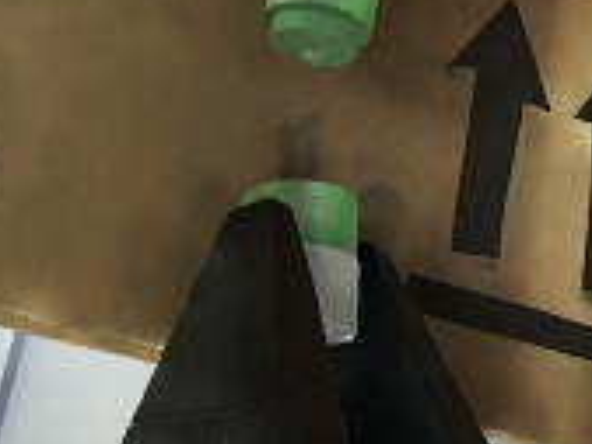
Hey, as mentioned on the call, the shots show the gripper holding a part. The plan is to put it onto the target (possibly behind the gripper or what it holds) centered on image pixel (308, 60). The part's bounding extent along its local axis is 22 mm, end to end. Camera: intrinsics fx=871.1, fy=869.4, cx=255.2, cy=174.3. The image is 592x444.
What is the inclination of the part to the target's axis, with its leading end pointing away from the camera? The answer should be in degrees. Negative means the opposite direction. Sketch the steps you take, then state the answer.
If it were straight, the part would be seen about 76° from end-on
It's seen about 68° from end-on
Its back end leans 76 - 68 = 8° toward the camera, so its leading end points away from the camera
Answer: 8
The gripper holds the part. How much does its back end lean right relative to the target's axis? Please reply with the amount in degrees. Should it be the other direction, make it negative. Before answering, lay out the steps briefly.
Leading end at (300, 201)
10 mm back along its center line: (297, 260)
If it were straight, that would be at (287, 261)
The difference has a component of 9.1 px right
At about 6.35 px/mm, that's 9.1 / 6.35 = 1.4 mm
Its back end leans asin(1.4 / 10) = 8° that way, so its leading end points left
Answer: 8
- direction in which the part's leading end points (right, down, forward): [0.07, -0.92, 0.39]
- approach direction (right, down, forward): [0.22, -0.94, 0.26]
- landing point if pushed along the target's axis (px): (328, 67)
